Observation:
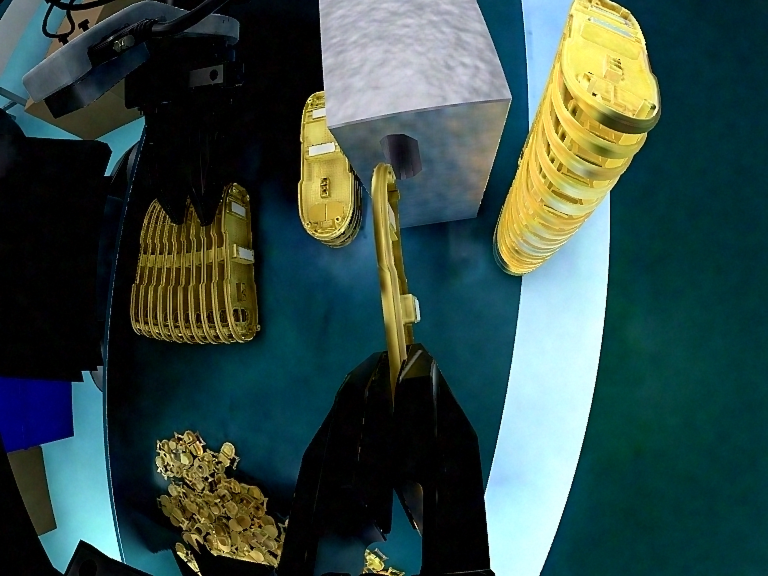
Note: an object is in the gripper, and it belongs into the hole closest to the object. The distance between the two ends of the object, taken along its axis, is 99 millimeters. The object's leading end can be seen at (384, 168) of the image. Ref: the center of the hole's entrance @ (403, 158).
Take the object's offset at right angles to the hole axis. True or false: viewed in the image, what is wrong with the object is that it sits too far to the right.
False

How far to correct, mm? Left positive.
-7 mm

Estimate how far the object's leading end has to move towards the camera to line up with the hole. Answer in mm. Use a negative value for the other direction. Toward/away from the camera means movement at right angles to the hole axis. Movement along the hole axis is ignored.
-2

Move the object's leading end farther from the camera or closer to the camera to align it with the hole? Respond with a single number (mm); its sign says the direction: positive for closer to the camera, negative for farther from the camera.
-2

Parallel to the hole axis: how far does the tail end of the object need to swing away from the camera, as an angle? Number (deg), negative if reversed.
-1
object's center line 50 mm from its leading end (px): (403, 322)
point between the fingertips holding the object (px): (402, 355)
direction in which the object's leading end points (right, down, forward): [-0.11, -0.99, 0.09]
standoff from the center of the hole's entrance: 4 mm
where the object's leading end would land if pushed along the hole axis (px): (383, 159)
